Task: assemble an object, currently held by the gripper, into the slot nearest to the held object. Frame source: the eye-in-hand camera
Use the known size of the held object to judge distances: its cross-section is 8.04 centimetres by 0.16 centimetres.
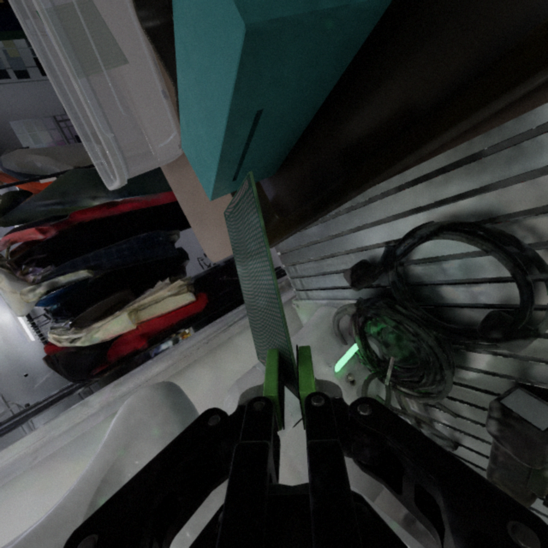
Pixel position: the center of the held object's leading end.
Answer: [234, 196]
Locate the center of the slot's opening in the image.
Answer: [244, 153]
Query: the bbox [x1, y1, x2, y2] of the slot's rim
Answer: [232, 108, 263, 181]
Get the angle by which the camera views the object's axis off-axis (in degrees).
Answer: 74.8
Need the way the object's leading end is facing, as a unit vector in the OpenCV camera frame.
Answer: [-0.22, -0.97, -0.05]
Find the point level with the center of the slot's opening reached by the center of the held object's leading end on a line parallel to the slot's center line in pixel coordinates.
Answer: [218, 165]
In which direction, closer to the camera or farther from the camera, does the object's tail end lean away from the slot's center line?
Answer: Closer
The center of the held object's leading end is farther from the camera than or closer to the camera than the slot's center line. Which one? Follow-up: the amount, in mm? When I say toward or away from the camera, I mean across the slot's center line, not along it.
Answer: 2.9 mm closer
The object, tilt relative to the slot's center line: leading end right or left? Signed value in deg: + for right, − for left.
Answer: 14.7
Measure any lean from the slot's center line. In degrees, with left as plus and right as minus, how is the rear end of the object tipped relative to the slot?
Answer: +14.7°
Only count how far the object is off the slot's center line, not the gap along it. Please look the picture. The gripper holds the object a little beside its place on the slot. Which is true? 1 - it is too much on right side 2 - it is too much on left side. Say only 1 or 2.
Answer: 2
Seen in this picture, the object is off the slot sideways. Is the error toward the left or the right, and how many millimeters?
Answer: Toward the left, 18.1 mm
